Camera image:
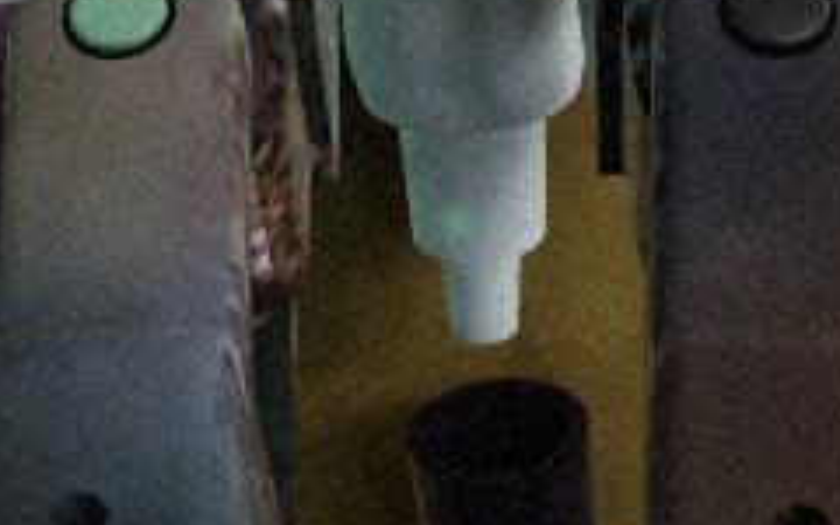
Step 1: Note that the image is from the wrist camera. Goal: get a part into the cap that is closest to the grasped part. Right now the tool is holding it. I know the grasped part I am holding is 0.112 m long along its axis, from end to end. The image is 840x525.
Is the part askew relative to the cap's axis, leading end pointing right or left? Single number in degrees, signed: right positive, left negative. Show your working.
Leading end at (484, 326)
20 mm back along its center line: (470, 89)
If it were straight, that would be at (451, 89)
The difference has a component of 18.2 px right
At about 13.98 px/mm, that's 18.2 / 13.98 = 1.3 mm
Its tail end leans asin(1.3 / 20) = 4° that way, so its leading end points left
Answer: -4
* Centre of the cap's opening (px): (496, 428)
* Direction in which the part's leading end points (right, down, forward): [0.07, 0.88, 0.48]
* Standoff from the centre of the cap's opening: 9.4 mm
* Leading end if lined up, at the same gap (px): (482, 326)
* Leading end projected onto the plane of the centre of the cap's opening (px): (499, 429)
